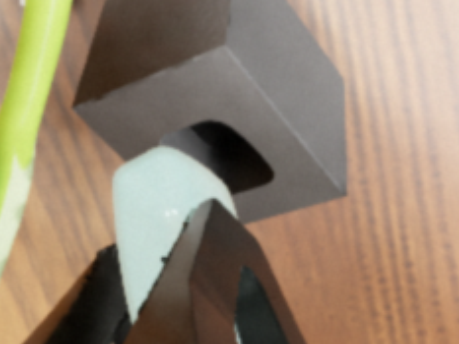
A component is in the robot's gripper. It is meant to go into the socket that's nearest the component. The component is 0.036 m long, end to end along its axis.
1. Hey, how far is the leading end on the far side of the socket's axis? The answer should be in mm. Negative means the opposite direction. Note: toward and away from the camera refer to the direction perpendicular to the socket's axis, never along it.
-8.0
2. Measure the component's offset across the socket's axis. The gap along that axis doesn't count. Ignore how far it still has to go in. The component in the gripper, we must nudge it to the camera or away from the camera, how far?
Away from the camera, 8.0 mm.
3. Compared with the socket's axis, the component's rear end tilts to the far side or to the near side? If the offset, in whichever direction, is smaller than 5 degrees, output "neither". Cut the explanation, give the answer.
neither
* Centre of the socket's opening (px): (214,160)
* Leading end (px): (167,174)
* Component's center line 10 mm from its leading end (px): (174,216)
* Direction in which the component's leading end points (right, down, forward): [-0.12, -0.71, 0.69]
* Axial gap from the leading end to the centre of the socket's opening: 12.0 mm
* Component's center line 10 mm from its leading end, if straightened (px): (159,214)
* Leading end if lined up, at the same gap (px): (208,205)
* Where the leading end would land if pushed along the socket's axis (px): (174,129)
